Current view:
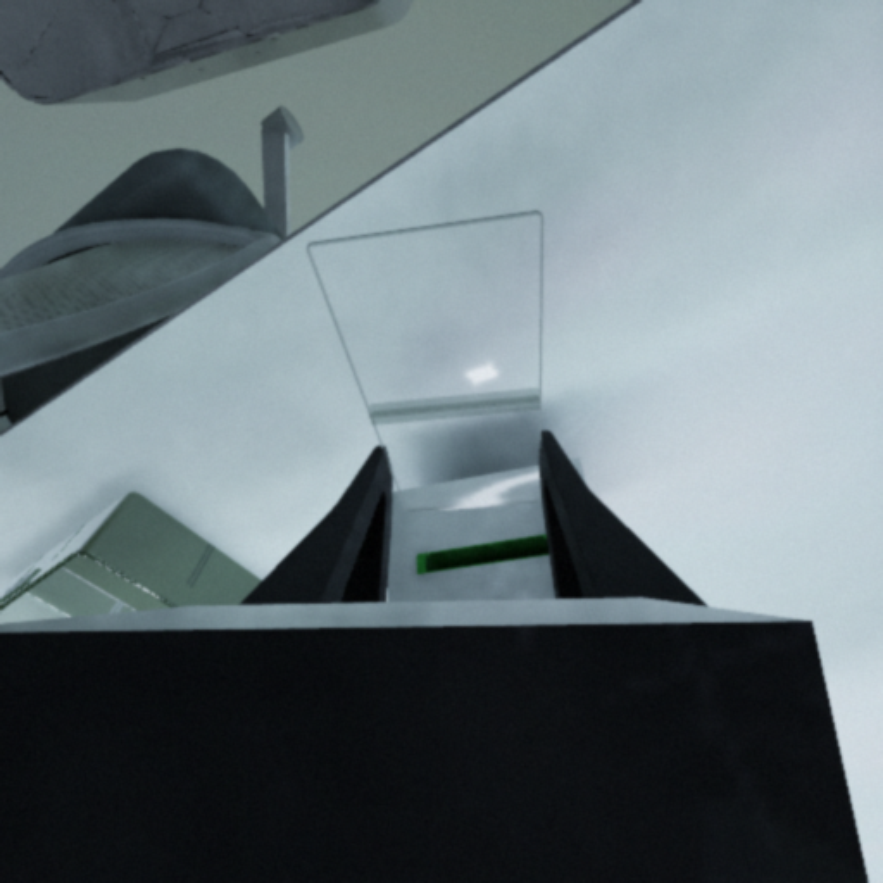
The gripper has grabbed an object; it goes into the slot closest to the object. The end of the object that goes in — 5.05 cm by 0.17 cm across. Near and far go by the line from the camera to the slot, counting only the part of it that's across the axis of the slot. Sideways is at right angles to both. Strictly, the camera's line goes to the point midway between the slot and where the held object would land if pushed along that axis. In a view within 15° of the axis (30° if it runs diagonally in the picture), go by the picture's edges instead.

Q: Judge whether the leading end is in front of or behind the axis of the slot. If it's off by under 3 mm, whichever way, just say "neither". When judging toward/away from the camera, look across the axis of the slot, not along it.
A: behind
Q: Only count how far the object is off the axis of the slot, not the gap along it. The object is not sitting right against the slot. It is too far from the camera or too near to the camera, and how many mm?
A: Too far from the camera, by 11 mm.
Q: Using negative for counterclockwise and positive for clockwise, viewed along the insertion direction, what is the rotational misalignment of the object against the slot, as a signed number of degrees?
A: +3°
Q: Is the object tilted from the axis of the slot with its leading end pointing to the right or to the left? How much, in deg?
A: left, 10°
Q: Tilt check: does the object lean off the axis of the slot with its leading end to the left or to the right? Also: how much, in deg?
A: left, 10°
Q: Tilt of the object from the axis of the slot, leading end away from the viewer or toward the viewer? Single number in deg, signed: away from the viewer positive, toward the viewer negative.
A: -6
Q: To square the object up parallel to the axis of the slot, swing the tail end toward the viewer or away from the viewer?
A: toward
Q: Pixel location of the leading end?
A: [472, 506]
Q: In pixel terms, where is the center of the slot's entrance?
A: [491, 552]
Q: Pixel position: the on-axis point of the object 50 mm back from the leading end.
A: [455, 416]
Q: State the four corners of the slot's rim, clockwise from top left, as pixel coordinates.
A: [424, 554], [559, 533], [563, 551], [425, 571]
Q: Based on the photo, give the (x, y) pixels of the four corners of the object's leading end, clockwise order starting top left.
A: [407, 509], [538, 499], [539, 503], [407, 512]
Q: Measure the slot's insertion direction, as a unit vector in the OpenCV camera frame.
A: [0.26, 0.48, 0.84]
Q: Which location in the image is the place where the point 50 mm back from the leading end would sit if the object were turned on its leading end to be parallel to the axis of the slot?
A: [436, 442]
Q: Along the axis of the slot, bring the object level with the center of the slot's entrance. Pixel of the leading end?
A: [484, 528]
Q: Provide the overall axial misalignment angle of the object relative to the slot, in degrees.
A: 12°
